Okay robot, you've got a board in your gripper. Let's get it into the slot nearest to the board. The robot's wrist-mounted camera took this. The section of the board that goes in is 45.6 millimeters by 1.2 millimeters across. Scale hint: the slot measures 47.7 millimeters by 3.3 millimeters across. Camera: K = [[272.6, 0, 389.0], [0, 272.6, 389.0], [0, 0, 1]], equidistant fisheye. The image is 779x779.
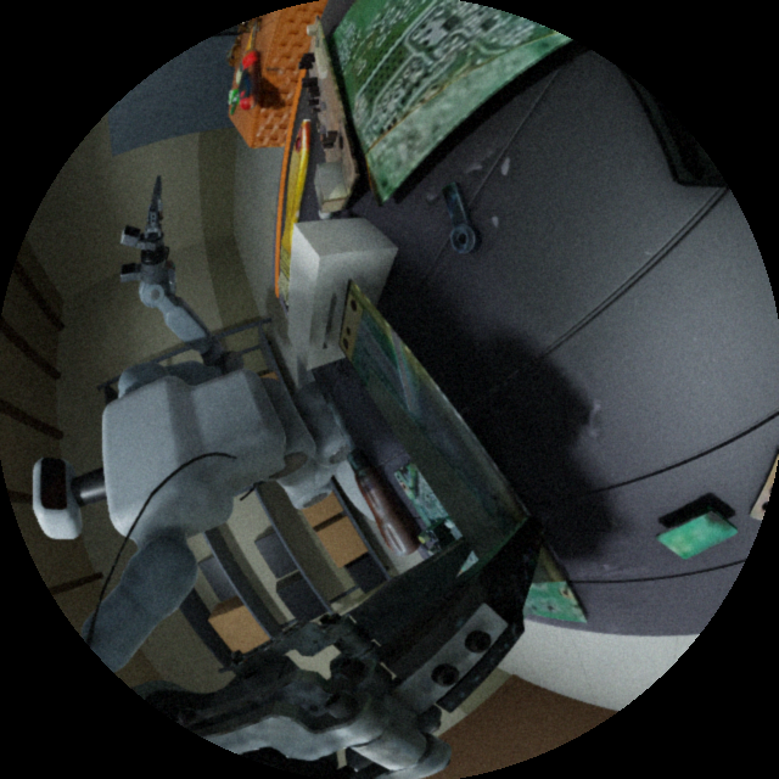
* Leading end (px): (343, 314)
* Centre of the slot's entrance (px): (329, 323)
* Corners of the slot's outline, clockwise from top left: (332, 293), (338, 292), (327, 348), (322, 349)
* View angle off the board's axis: 48°
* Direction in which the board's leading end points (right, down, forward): [-0.52, -0.76, 0.40]
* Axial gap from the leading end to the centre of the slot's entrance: 10.1 mm
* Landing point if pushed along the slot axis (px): (335, 302)

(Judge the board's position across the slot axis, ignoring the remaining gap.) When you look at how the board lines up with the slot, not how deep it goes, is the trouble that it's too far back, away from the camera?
No

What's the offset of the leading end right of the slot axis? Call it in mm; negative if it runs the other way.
9.3

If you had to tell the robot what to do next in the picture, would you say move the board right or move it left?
I'd say move it left.

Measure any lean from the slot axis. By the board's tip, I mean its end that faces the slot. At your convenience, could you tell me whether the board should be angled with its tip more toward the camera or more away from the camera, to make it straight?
Toward
